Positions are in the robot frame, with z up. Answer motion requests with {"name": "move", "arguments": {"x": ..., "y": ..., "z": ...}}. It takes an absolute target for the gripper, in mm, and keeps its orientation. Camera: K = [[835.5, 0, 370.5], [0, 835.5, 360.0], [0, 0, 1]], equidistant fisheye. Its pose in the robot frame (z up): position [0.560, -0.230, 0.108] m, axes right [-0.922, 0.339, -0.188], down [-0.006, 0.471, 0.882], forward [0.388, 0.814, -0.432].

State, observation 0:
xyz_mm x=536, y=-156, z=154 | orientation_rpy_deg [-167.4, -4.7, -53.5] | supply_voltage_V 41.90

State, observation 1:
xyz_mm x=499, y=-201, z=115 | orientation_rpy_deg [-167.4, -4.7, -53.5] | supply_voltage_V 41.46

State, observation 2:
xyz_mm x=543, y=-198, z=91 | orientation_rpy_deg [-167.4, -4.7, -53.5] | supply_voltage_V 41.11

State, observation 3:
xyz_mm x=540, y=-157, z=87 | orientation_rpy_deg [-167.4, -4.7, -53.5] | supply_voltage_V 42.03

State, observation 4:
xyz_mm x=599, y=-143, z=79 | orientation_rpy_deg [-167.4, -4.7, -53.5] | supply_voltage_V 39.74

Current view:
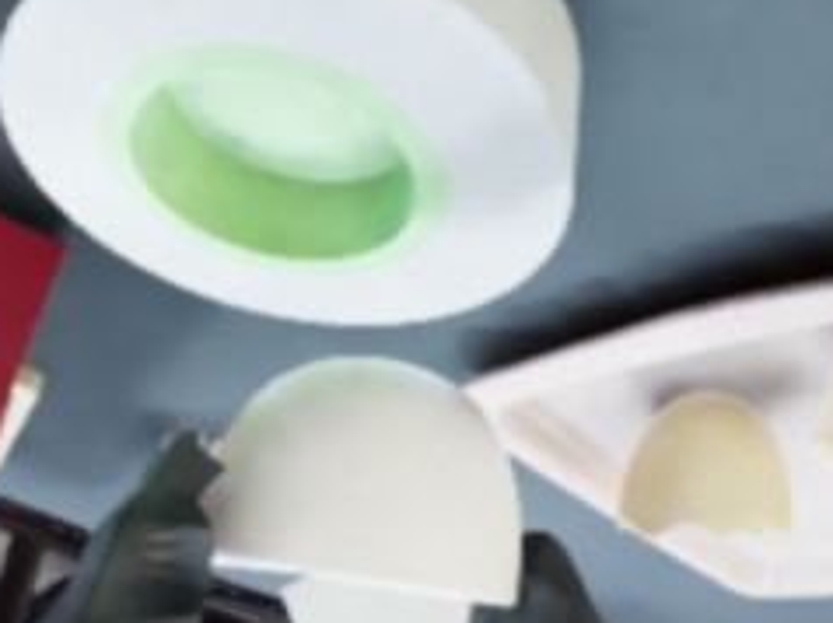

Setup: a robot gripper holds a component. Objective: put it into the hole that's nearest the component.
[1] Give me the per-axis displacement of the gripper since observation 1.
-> x=100, y=58, z=-36

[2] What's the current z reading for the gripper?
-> 79 mm

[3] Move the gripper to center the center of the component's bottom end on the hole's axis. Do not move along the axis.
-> {"name": "move", "arguments": {"x": 617, "y": -154, "z": 79}}

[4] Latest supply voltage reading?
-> 39.74 V
